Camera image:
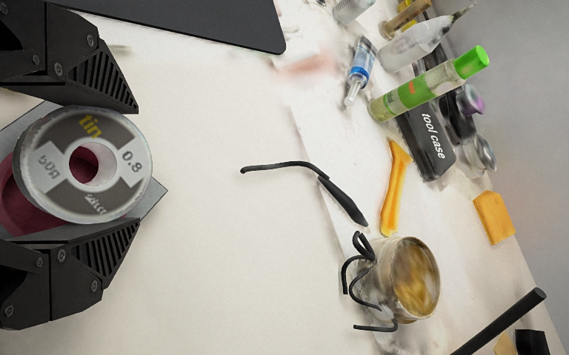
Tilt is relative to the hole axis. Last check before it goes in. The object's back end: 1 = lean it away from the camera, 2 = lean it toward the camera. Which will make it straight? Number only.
1

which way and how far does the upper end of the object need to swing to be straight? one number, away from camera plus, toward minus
+16.0°

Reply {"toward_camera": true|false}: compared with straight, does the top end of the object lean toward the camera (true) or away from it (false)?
{"toward_camera": true}

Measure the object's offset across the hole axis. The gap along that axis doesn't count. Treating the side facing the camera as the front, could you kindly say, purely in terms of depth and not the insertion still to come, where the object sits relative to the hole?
Behind it

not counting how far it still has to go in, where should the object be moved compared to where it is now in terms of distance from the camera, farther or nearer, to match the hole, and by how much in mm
nearer, 11 mm

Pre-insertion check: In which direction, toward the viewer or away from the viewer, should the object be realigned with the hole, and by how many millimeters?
Toward the viewer, 11 mm

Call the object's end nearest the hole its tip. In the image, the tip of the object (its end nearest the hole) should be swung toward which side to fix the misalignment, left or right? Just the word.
right

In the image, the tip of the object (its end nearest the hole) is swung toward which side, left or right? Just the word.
left
